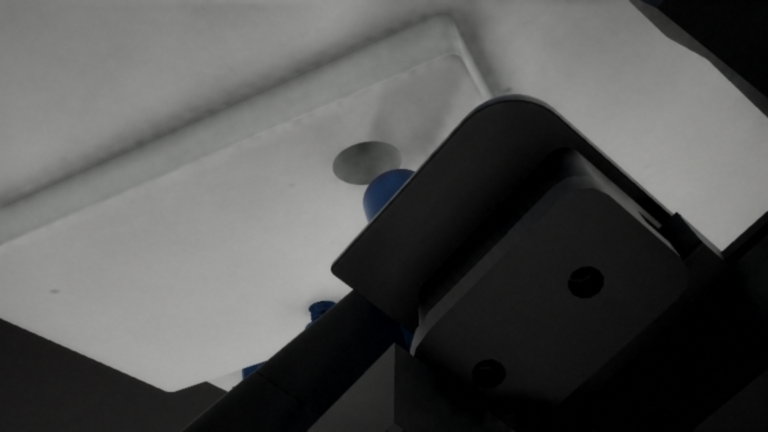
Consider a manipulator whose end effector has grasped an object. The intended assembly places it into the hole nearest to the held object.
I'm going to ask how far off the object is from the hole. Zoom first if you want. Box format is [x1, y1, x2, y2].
[300, 100, 490, 290]
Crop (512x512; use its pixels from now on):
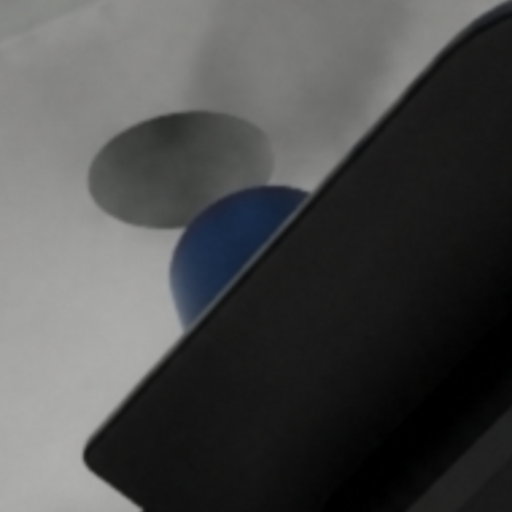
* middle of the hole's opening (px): [182, 172]
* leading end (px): [261, 266]
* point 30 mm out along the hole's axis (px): [234, 463]
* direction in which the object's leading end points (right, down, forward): [-0.19, -0.51, 0.84]
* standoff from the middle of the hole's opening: 12.6 mm
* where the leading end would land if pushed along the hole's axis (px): [238, 150]
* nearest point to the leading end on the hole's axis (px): [203, 288]
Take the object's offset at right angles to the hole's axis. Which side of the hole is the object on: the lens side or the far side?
the lens side
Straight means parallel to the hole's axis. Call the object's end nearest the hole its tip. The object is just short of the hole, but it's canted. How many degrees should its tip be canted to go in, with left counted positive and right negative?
-5°
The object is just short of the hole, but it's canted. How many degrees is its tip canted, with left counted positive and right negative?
+5°
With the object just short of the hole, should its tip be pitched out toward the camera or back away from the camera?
Out toward the camera
